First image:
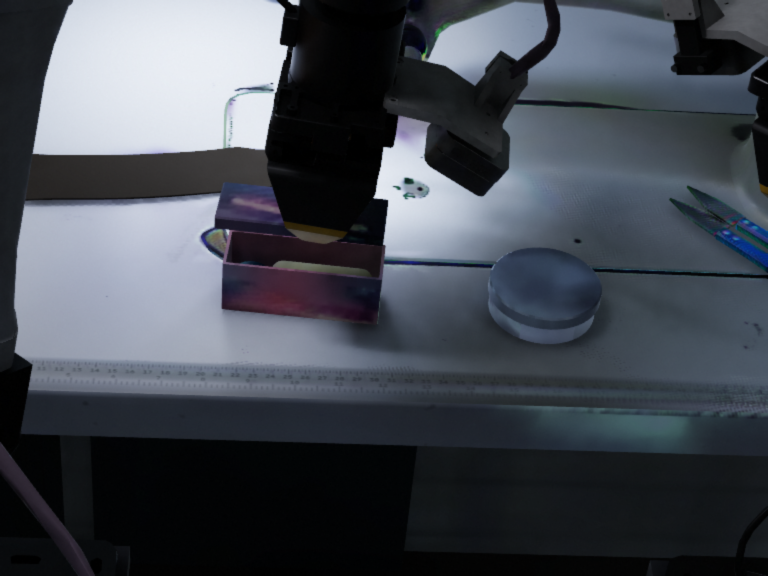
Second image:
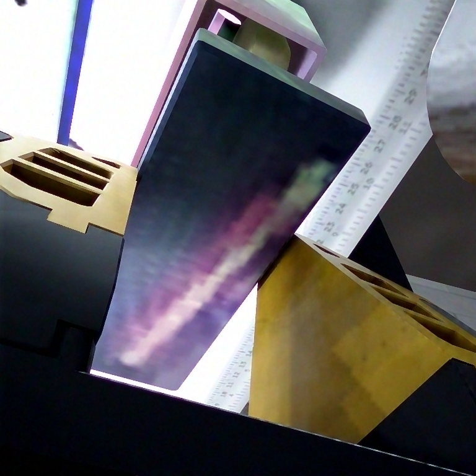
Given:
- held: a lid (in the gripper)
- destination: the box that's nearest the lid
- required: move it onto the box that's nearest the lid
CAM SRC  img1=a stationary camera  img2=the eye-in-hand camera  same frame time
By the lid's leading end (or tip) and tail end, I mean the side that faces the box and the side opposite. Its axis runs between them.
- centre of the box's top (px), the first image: [304, 254]
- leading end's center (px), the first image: [302, 218]
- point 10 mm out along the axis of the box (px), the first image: [305, 241]
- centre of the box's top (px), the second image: [190, 176]
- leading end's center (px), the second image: [186, 246]
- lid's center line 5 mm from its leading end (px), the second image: [184, 259]
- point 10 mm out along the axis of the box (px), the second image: [189, 197]
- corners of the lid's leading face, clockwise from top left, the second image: [199, 25], [365, 111], [178, 371], [62, 339]
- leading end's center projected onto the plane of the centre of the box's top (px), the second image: [189, 184]
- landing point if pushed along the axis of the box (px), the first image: [299, 254]
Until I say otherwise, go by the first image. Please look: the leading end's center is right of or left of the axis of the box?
left
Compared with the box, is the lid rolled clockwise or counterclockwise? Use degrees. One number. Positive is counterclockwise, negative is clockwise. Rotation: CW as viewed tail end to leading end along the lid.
-1
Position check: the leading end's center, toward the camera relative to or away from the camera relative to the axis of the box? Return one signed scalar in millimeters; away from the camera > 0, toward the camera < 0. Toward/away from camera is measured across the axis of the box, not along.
-0.5
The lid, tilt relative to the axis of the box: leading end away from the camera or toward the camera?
toward
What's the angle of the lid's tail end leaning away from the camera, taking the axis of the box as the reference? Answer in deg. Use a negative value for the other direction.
2
